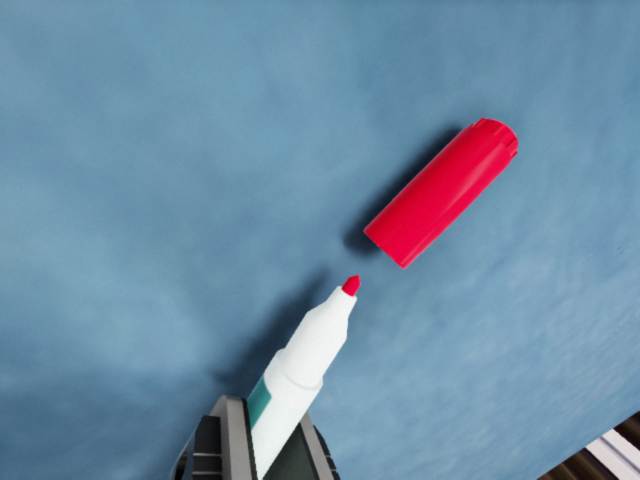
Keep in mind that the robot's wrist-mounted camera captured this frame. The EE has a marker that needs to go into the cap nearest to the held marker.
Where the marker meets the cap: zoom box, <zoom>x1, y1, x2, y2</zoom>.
<zoom>260, 200, 450, 390</zoom>
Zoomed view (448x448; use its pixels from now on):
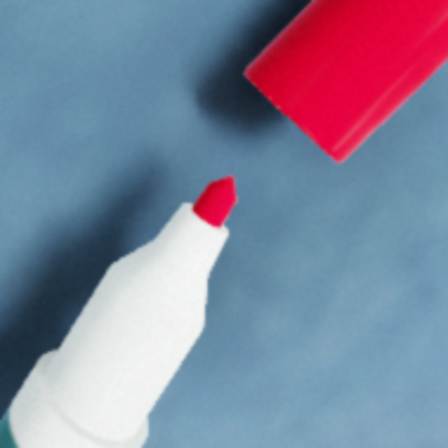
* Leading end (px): (233, 175)
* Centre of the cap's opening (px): (289, 118)
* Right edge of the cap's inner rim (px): (331, 157)
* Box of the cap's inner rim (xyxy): [249, 80, 331, 157]
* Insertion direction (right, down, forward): [0.68, -0.72, -0.13]
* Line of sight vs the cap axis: 90°
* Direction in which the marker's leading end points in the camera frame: [0.52, -0.85, -0.09]
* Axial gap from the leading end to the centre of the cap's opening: 10 mm
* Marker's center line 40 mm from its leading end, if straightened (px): (24, 385)
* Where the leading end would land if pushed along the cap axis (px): (290, 118)

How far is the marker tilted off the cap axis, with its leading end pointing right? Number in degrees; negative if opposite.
-12

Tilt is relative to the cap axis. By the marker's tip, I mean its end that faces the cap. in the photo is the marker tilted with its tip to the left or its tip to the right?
left

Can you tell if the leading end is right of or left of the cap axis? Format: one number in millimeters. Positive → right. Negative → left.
0
